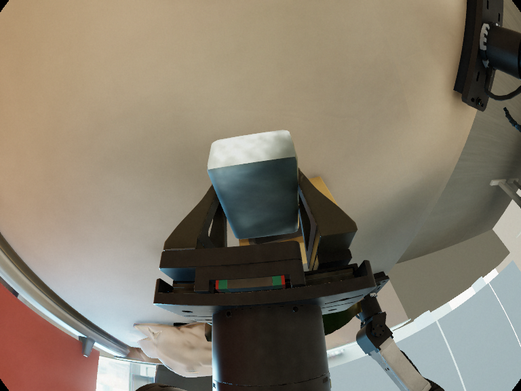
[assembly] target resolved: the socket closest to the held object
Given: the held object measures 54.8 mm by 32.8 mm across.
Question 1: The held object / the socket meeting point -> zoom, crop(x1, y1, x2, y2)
crop(130, 50, 370, 290)
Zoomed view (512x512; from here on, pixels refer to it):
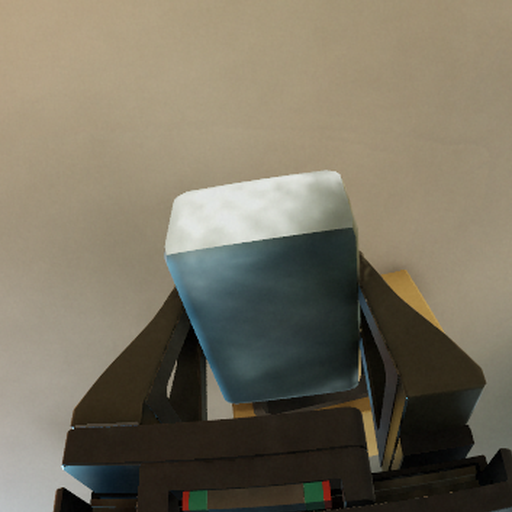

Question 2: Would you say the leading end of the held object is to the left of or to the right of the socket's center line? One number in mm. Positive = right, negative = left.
-12

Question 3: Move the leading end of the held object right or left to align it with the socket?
right

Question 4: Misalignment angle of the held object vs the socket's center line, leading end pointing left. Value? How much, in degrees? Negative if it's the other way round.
+1

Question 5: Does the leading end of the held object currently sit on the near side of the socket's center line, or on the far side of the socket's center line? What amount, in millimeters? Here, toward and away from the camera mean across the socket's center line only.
near side, 9 mm

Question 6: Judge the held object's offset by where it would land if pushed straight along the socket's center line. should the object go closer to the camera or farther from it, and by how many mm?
farther from the camera, 9 mm

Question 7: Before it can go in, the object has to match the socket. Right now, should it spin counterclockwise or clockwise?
counterclockwise

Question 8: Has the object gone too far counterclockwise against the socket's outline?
No

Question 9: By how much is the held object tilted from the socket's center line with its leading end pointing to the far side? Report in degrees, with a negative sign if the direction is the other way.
+8

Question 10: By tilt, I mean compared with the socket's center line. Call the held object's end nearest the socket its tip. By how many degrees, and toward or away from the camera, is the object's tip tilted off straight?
8 degrees, away from the camera.
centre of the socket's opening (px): [319, 373]
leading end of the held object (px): [290, 368]
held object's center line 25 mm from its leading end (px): [282, 329]
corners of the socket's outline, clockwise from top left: [254, 360], [369, 333], [391, 386], [263, 417]
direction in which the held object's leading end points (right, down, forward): [0.14, 0.66, 0.74]
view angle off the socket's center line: 42°

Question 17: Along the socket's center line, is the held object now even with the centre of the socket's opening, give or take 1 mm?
no
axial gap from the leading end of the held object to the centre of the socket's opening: 17 mm
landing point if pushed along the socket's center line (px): [296, 394]
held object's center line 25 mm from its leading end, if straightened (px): [279, 323]
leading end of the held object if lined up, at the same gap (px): [315, 346]
